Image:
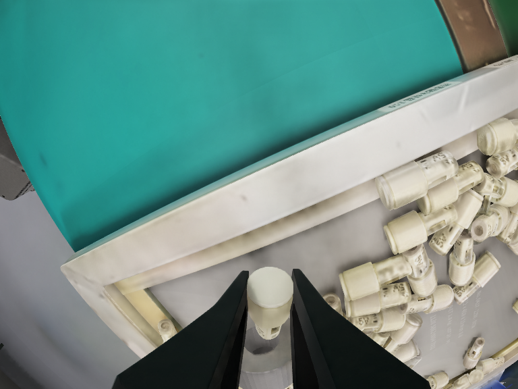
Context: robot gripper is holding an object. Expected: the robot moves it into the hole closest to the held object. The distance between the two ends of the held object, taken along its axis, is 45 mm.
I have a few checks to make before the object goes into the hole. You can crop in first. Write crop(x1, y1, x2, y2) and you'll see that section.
crop(200, 200, 370, 370)
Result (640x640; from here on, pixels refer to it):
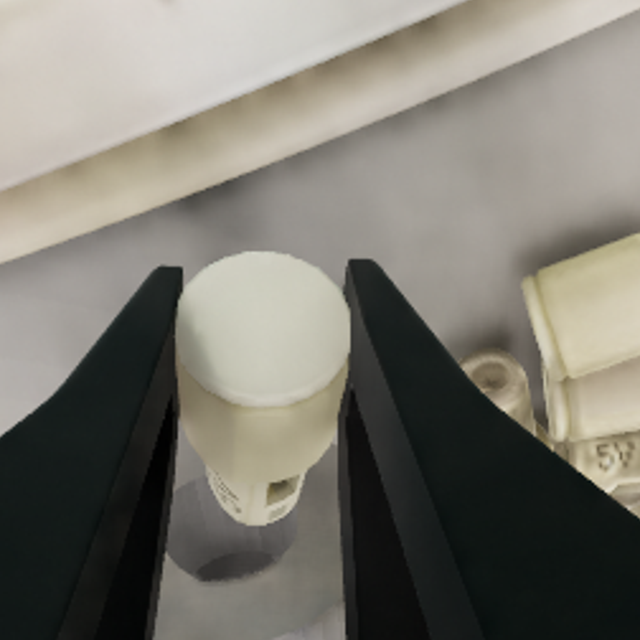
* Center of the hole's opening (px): x=224, y=524
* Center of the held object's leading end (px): x=251, y=480
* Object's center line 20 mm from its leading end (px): x=256, y=421
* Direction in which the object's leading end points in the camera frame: [0.00, 0.77, 0.63]
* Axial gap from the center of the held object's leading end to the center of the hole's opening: 15 mm
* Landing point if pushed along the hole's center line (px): x=263, y=540
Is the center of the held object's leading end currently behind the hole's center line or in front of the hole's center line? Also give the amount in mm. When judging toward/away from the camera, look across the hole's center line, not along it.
In front, 5 mm
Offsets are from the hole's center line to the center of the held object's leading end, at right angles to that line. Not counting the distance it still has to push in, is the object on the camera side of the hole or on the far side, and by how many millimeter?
On the camera side, 5 mm.
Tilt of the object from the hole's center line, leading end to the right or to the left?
Left
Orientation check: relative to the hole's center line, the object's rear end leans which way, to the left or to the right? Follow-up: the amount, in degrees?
Right, 5°
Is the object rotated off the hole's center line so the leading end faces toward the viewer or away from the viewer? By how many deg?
Away, 19°
